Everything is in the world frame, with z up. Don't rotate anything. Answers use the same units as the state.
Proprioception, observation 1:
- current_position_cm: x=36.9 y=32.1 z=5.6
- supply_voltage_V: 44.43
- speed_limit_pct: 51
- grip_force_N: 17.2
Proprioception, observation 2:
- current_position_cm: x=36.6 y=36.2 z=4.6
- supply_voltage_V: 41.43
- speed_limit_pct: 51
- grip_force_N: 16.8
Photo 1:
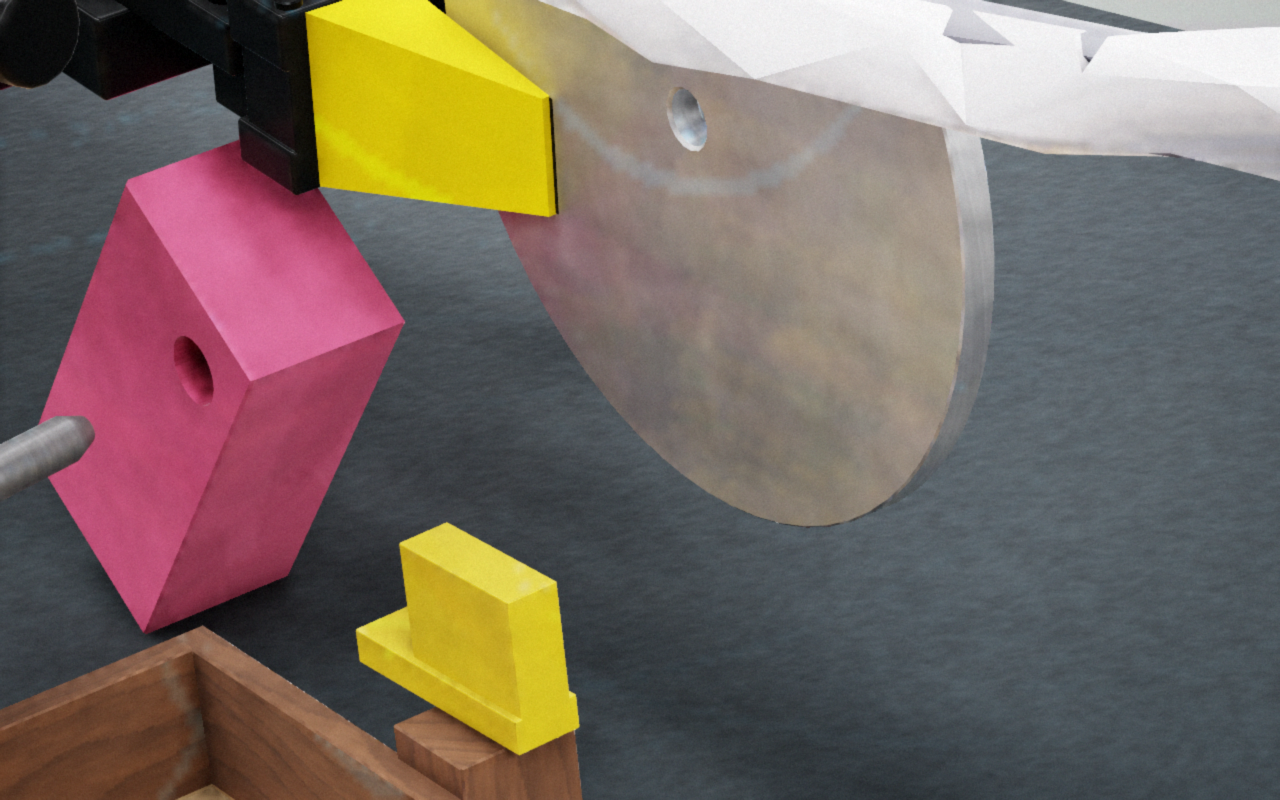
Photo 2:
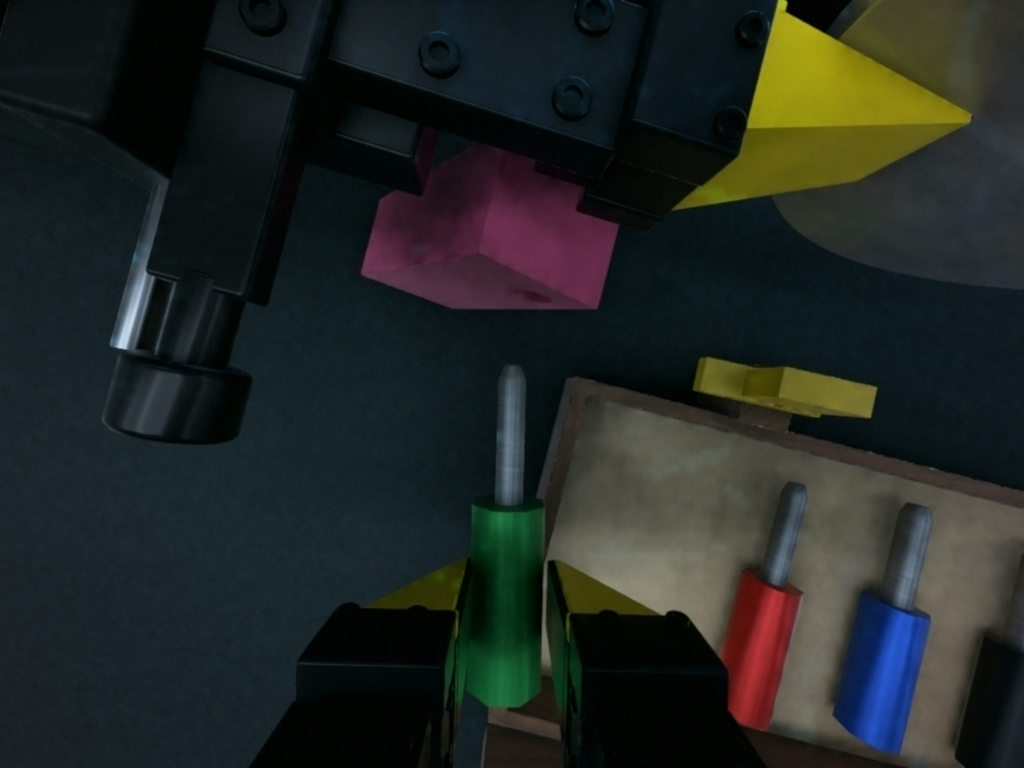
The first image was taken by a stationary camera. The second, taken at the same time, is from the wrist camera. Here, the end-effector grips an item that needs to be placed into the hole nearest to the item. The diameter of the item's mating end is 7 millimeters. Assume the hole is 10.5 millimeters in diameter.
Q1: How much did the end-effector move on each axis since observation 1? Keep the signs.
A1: x=-0.3 y=4.1 z=-1.0
